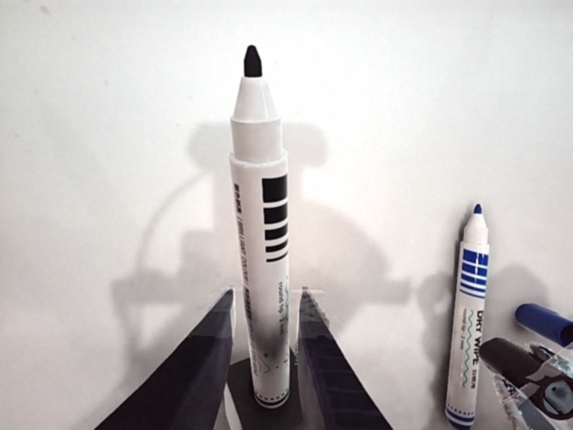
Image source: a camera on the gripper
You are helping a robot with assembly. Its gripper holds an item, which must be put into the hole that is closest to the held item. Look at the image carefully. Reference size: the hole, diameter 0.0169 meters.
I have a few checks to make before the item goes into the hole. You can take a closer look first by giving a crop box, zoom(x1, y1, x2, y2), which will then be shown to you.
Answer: zoom(160, 240, 350, 430)
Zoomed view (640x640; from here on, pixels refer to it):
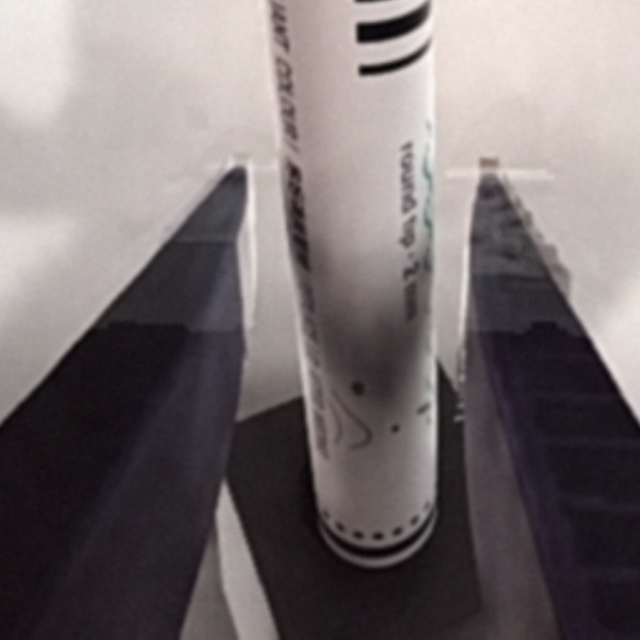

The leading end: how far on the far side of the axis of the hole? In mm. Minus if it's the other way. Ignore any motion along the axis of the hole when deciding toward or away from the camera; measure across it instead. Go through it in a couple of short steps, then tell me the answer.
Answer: Leading end at [378, 524], hole at [359, 489]
Gap along the axis ≈ 1.2 mm
Pushed straight in, it lands at [378, 529]
Its miss has a component of 39.7 px toward the camera
Scale that way ≈ 7.5 px/mm
Offset = 39.7 / 7.5 = 5.3 mm
=> -5.3

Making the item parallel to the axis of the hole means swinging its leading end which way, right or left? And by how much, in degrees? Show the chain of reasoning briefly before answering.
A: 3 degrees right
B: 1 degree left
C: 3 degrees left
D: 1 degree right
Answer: Leading end at [378, 524]
50 mm back along its center line: [363, 269]
If it were straight, that would be at [391, 260]
The difference has a component of 27.4 px left
At about 9.46 px/mm, that's 27.4 / 9.46 = 2.9 mm
Its tail end leans asin(2.9 / 50) = 3° that way, so its leading end points right
=> C

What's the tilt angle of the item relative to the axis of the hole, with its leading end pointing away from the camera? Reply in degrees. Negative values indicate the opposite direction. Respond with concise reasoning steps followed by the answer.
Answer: If it were straight, the item would be seen about 29° from end-on
It's seen about 28° from end-on
Its tail end leans 29 - 28 = 1° toward the camera, so its leading end points away from the camera
=> +1
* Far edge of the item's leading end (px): [379, 477]
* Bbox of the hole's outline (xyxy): [297, 431, 421, 554]
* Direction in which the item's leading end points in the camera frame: [0.01, 0.85, 0.53]
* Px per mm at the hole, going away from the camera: 7.3
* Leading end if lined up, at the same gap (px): [359, 484]
